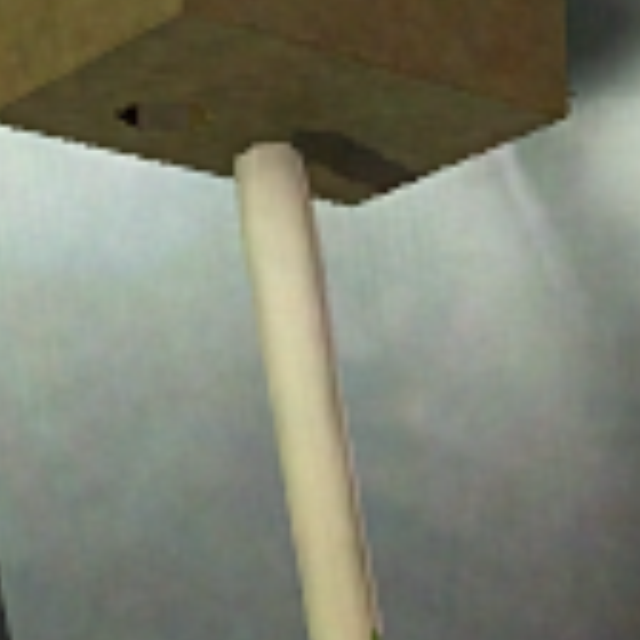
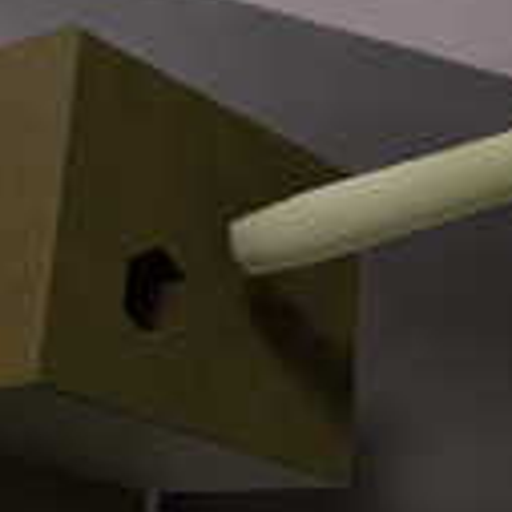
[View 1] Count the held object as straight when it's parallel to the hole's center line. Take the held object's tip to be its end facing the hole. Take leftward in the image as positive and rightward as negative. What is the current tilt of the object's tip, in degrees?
8°
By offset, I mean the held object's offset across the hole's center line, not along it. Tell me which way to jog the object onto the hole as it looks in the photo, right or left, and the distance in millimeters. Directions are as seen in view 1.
Left, 9.2 millimeters
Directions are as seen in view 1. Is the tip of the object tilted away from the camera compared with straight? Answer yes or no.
yes
